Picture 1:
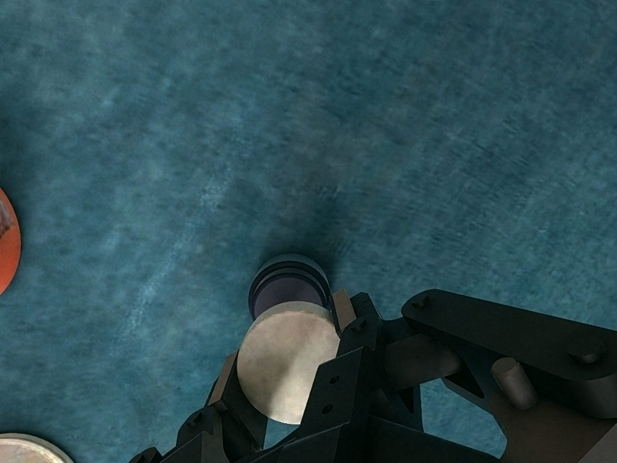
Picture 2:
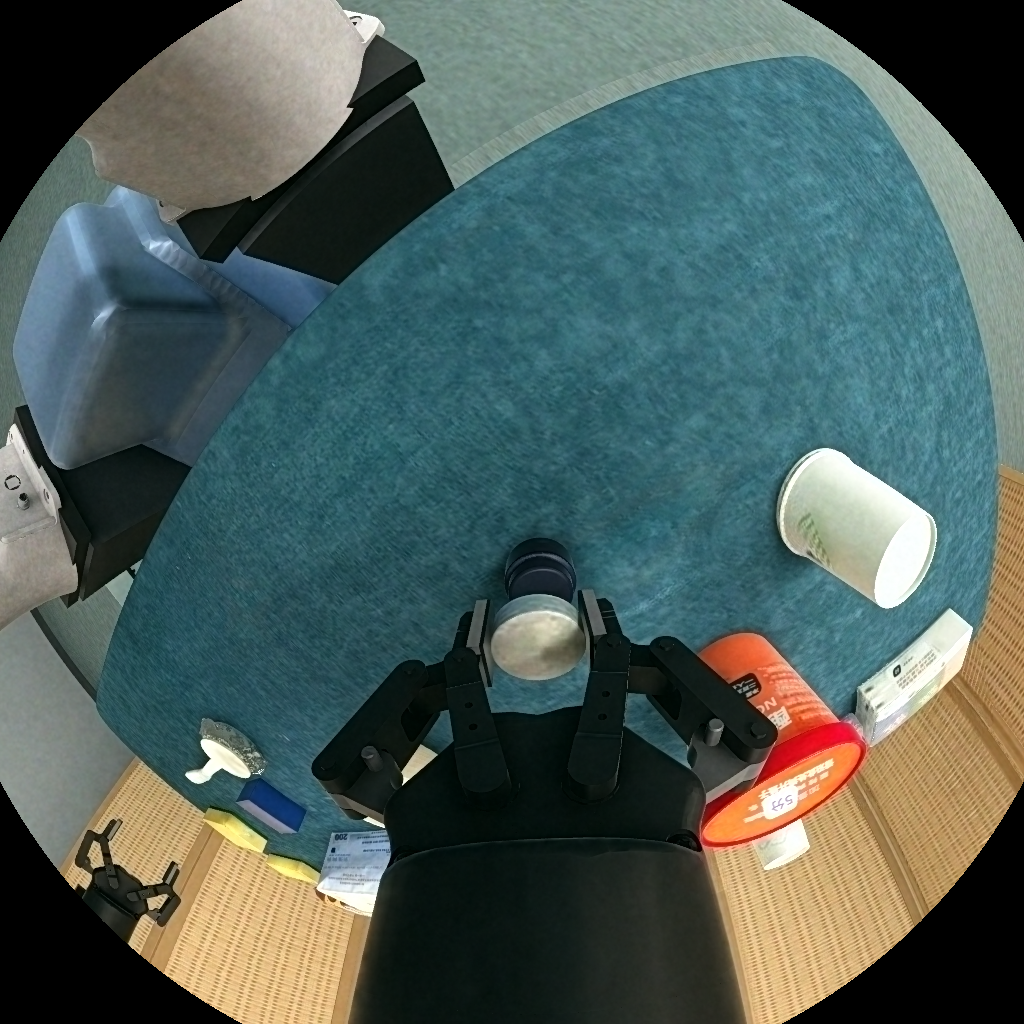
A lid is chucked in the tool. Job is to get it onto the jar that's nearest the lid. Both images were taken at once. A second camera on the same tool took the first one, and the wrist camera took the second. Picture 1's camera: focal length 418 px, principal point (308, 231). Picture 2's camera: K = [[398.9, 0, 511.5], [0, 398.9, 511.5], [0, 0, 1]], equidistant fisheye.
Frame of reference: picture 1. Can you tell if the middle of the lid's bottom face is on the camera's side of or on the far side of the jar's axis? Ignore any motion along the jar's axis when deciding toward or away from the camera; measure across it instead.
far side
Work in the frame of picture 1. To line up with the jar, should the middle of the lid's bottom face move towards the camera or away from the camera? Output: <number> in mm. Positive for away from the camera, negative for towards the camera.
-3.5
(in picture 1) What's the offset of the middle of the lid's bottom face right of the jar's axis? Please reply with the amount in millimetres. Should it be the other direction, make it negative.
+4.9
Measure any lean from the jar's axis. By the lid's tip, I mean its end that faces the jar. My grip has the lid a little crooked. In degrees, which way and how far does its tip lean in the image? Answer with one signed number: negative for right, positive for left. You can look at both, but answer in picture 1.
-2°
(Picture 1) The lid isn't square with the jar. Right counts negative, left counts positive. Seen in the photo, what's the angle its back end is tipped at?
2°
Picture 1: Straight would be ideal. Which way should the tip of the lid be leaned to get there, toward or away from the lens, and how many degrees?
Toward the lens, 2°
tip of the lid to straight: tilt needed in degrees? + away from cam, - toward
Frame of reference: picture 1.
-2°
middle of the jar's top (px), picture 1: (288, 310)
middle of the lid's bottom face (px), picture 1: (297, 354)
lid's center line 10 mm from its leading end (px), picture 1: (296, 365)
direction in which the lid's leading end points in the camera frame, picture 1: [0.03, -0.11, 0.99]
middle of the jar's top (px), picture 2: (541, 596)
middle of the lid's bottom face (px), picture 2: (537, 629)
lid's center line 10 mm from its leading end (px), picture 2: (538, 645)
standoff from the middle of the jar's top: 35.8 mm
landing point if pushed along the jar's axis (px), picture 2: (536, 587)
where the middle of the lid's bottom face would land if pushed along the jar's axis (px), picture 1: (299, 319)
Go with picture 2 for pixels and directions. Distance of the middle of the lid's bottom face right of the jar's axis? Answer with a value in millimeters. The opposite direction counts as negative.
-2.3
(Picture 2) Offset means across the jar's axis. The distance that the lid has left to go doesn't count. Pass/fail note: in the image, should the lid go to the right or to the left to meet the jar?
To the right
